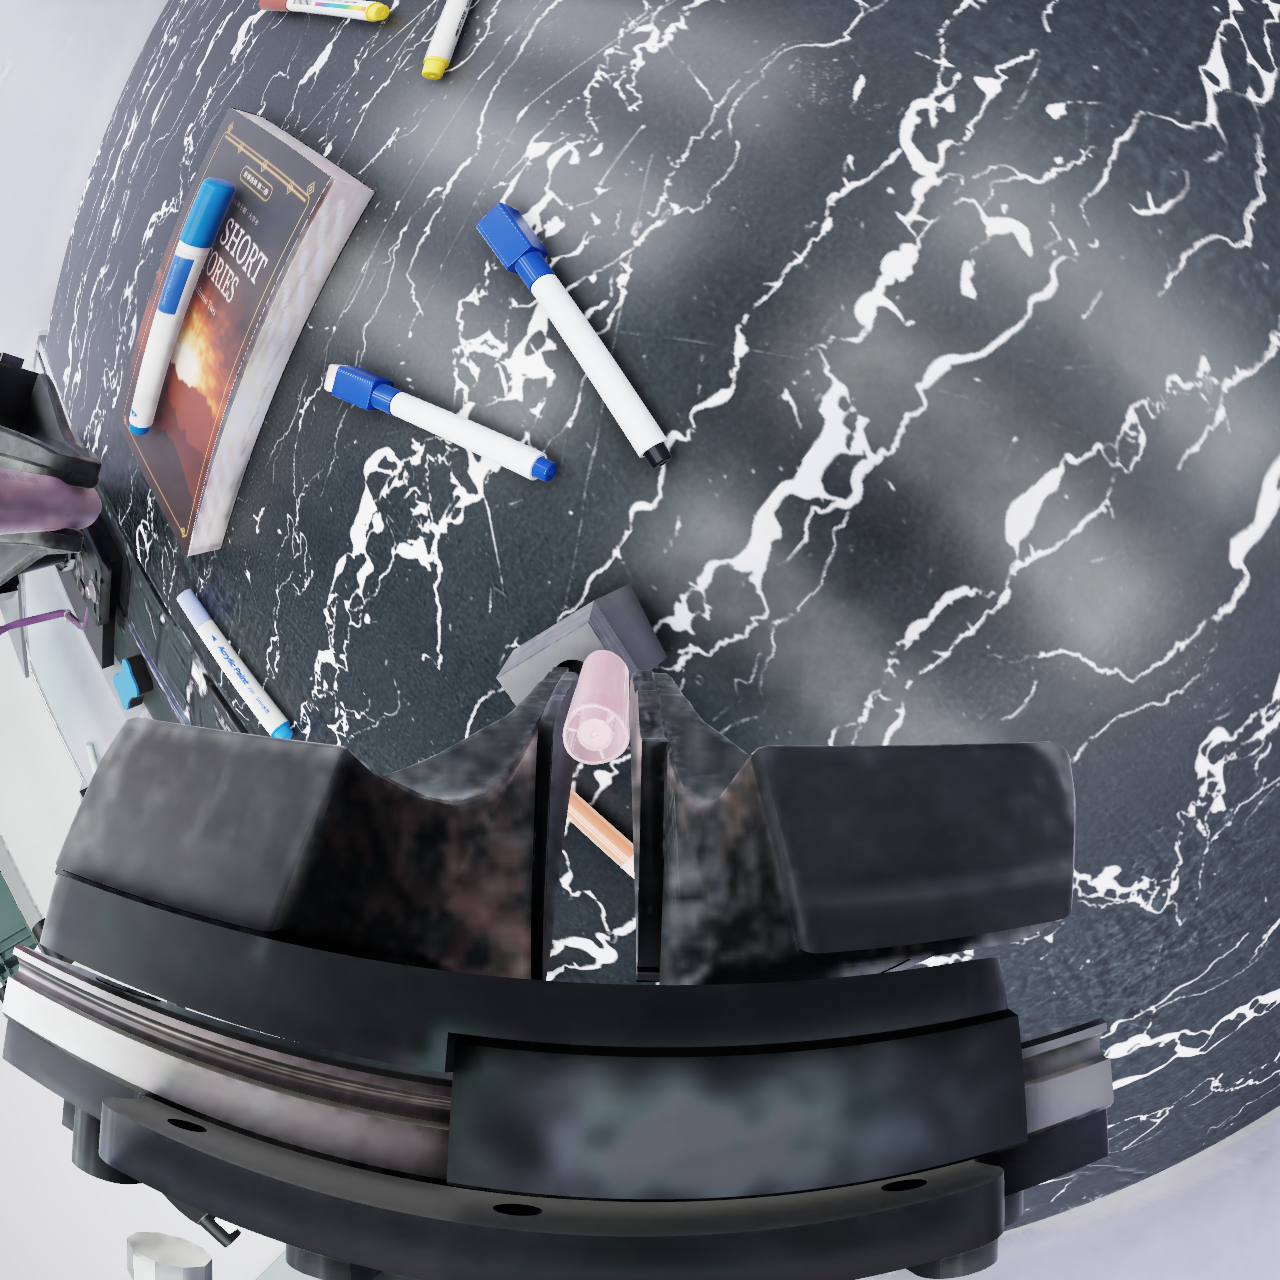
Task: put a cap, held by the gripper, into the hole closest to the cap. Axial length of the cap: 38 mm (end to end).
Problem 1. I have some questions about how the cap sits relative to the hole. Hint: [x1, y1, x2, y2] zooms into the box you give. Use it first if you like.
[510, 580, 710, 780]
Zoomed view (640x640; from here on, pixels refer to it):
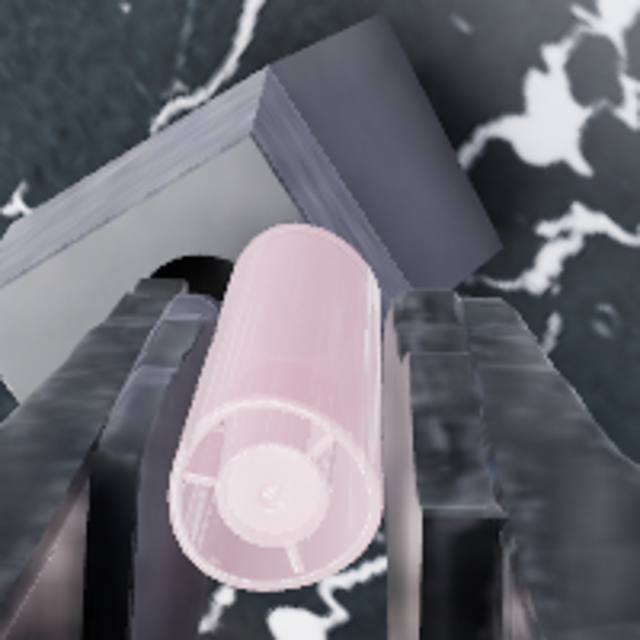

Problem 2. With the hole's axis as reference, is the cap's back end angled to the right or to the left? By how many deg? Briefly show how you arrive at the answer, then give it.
Leading end at (302, 297)
30 mm back along its center line: (279, 444)
If it were straight, that would be at (285, 445)
The difference has a component of 6.0 px to the left
At about 16.01 px/mm, that's 6.0 / 16.01 = 0.4 mm
Its back end leans asin(0.4 / 30) = 1° that way, so its leading end points to the right
So: left, 1°

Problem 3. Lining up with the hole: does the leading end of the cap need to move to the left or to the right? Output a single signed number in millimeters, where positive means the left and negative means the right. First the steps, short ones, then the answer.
Leading end at (302, 297), hole at (207, 339)
Gap along the axis ≈ 2.5 mm
Pushed straight in, it lands at (303, 287)
Its miss has a component of 84.7 px to the right
Scale that way ≈ 12.78 px/mm
Offset = 84.7 / 12.78 = 6.6 mm
So: 6.6

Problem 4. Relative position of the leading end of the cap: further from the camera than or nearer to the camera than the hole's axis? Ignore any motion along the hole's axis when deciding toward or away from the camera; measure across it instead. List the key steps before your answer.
Leading end at (302, 297), hole at (207, 339)
Gap along the axis ≈ 2.5 mm
Pushed straight in, it lands at (303, 287)
Its miss has a component of 67.8 px nearer to the camera
Scale that way ≈ 12.11 px/mm
Offset = 67.8 / 12.11 = 5.6 mm
So: nearer

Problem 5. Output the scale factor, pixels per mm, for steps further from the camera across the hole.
12.0

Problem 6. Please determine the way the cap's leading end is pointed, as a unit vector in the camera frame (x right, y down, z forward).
[-0.01, -0.26, 0.97]

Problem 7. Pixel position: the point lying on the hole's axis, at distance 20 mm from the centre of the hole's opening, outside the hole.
(185, 433)

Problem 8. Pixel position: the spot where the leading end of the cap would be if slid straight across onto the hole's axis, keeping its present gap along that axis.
(205, 349)
